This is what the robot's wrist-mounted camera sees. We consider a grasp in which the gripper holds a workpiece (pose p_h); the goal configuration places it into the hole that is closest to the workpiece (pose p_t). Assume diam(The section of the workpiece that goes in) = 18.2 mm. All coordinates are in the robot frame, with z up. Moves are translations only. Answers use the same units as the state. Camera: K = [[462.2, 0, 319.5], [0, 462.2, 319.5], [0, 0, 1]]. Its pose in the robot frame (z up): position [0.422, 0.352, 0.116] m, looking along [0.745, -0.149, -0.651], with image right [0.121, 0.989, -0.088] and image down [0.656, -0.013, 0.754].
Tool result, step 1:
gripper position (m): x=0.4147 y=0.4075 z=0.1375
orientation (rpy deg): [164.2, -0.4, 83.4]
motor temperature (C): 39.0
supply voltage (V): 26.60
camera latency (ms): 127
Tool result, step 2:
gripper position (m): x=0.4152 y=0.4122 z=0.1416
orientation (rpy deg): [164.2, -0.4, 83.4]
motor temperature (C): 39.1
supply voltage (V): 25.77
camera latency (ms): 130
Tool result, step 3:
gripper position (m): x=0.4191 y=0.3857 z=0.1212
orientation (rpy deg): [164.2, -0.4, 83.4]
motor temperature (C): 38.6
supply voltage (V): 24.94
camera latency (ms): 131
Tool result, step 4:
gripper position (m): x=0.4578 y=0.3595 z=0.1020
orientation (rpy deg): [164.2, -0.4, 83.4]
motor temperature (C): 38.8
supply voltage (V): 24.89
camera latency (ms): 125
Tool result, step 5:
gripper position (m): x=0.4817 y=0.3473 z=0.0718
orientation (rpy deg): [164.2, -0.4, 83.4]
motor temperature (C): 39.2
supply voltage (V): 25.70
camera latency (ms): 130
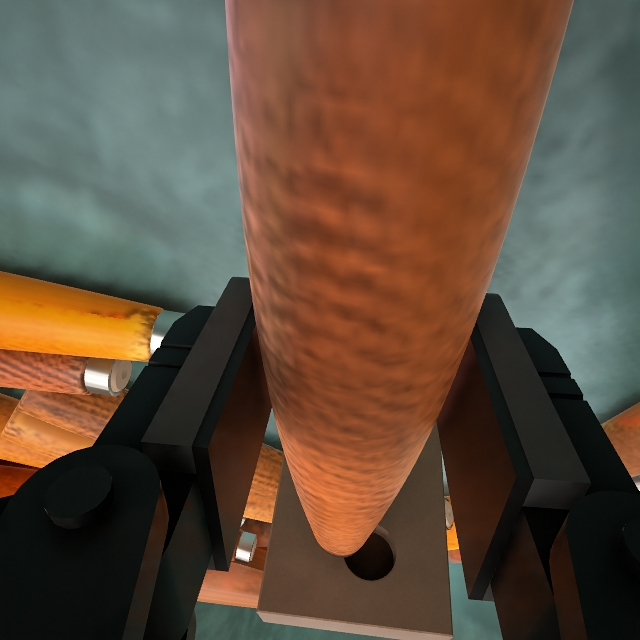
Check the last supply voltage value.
25.70 V
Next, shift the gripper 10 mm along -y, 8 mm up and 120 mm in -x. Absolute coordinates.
x=0.3617 y=0.3373 z=0.0798
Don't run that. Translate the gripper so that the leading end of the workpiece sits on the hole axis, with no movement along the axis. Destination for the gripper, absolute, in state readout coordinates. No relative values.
x=0.4827 y=0.3583 z=0.0762
